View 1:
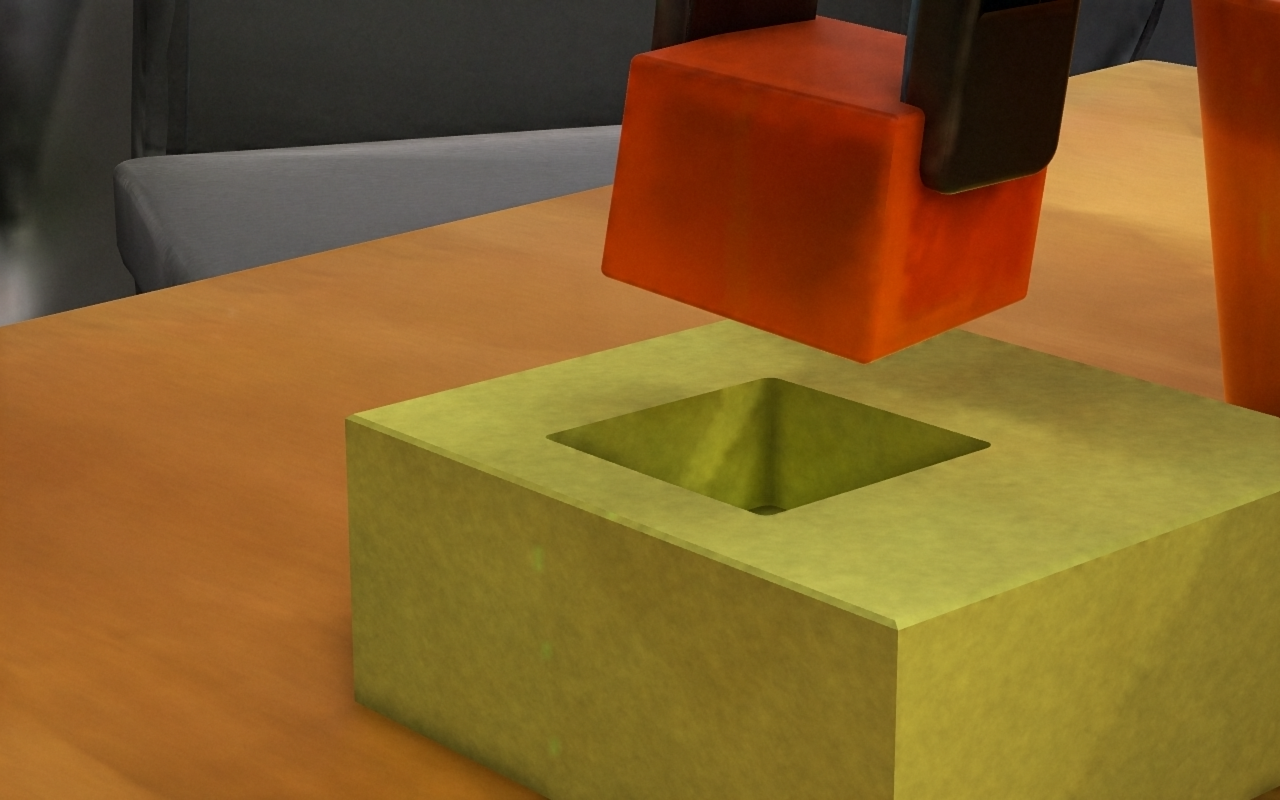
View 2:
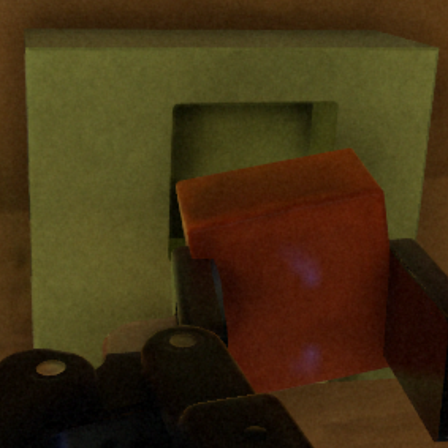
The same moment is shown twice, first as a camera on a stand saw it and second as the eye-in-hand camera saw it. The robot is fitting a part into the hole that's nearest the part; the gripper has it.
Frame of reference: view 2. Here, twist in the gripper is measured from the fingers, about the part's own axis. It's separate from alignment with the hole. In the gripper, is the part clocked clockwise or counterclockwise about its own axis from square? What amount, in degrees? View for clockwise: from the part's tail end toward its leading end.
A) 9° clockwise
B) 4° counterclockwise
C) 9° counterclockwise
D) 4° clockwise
C
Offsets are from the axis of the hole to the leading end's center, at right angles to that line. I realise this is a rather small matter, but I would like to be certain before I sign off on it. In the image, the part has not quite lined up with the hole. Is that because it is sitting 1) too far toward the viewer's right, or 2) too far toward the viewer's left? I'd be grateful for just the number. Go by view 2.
1
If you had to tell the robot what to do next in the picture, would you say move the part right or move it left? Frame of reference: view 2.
I'd say move it left.
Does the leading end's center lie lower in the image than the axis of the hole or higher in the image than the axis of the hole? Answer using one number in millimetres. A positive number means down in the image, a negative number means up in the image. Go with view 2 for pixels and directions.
8.6
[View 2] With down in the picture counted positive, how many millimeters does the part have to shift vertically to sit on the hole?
-8.6 mm
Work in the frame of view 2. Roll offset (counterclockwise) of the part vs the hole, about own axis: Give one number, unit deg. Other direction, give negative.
12
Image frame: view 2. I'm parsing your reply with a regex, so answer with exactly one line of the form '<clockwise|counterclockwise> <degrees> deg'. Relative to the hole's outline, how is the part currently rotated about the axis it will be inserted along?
counterclockwise 12 deg
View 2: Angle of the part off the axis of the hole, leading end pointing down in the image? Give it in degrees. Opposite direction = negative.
-2
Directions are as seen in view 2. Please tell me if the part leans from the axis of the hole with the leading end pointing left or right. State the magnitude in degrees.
right, 7°
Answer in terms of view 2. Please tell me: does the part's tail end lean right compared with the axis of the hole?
no
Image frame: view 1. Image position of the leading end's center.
(815, 289)
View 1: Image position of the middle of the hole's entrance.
(767, 440)
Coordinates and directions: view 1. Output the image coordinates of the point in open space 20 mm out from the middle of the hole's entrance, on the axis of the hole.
(769, 276)
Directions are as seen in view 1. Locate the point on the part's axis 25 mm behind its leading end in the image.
(843, 84)
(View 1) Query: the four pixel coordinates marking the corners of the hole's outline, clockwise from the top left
(541, 436), (769, 374), (996, 445), (765, 518)
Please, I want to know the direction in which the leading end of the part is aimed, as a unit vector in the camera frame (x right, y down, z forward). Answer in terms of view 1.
[-0.11, 0.93, 0.36]
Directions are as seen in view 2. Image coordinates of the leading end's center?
(275, 243)
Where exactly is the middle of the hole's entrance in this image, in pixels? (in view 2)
(252, 183)
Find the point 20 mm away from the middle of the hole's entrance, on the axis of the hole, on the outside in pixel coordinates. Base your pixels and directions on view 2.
(277, 209)
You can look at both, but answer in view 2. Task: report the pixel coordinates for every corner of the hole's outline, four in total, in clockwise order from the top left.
(171, 102), (338, 101), (325, 257), (168, 263)
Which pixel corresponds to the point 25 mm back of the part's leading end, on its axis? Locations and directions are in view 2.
(296, 293)
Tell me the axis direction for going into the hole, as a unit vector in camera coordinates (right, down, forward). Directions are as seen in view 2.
[-0.16, -0.31, 0.94]
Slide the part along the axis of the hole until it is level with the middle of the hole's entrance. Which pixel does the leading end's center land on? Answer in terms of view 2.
(254, 219)
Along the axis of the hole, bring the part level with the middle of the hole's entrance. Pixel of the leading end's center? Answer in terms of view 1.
(813, 423)
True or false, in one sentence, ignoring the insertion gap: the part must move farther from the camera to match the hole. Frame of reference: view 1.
False, it must not move farther from the camera.
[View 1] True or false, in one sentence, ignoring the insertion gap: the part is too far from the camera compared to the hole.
True, it is too far from the camera.
